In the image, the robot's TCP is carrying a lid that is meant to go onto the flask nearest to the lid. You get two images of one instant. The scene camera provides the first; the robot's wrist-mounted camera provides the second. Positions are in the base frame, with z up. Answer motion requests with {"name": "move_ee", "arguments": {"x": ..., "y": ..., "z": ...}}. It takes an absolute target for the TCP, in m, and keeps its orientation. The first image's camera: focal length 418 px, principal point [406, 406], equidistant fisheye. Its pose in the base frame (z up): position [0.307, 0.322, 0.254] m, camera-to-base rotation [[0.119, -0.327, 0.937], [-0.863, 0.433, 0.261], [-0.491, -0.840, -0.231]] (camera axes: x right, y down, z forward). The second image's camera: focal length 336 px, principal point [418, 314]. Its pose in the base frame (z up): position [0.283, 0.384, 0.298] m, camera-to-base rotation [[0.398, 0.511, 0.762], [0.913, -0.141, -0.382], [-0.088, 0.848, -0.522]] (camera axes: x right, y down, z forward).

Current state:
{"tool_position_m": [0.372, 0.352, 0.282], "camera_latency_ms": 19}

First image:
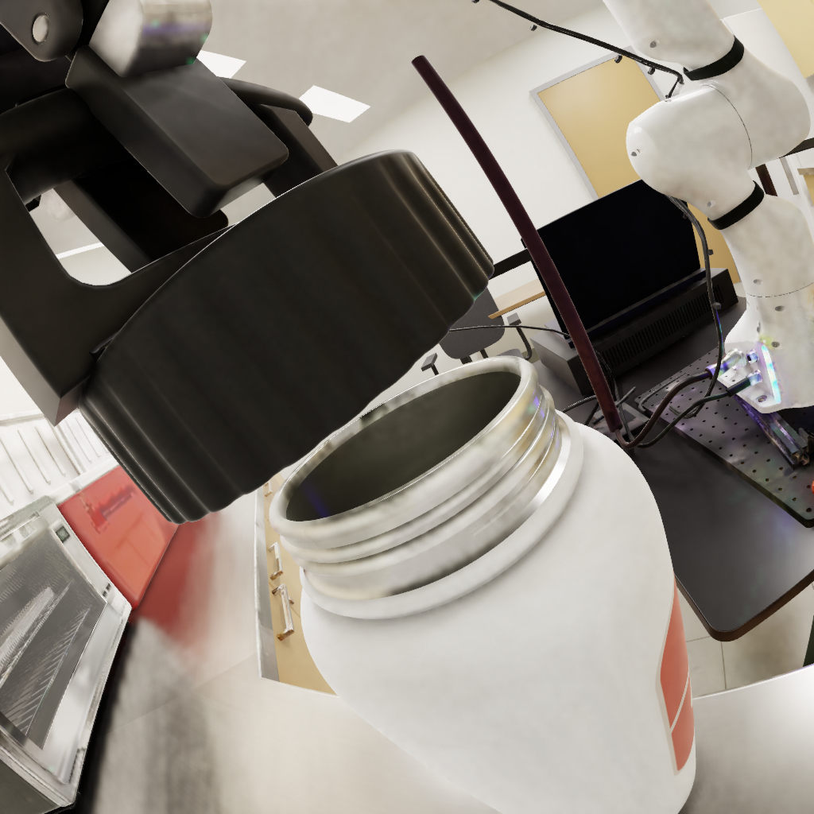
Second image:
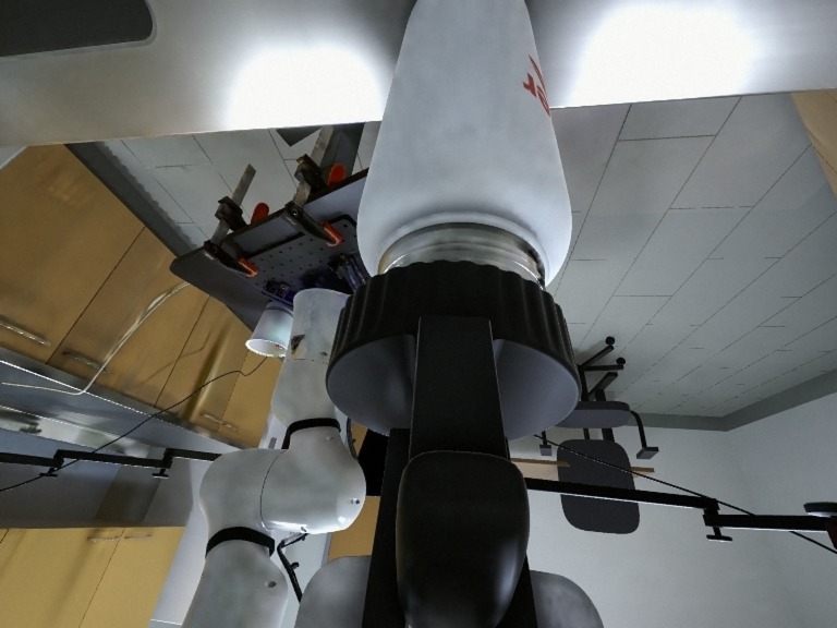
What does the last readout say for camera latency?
19 ms
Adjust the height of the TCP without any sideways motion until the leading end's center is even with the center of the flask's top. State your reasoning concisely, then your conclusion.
Now at [0.372, 0.352, 0.282]
Move by [0.000, 0.000, -0.017]
x: 0.372 + 0.000 = 0.372
y: 0.352 + 0.000 = 0.352
z: 0.282 - 0.017 = 0.265
Answer: {"name": "move_ee", "arguments": {"x": 0.372, "y": 0.352, "z": 0.265}}
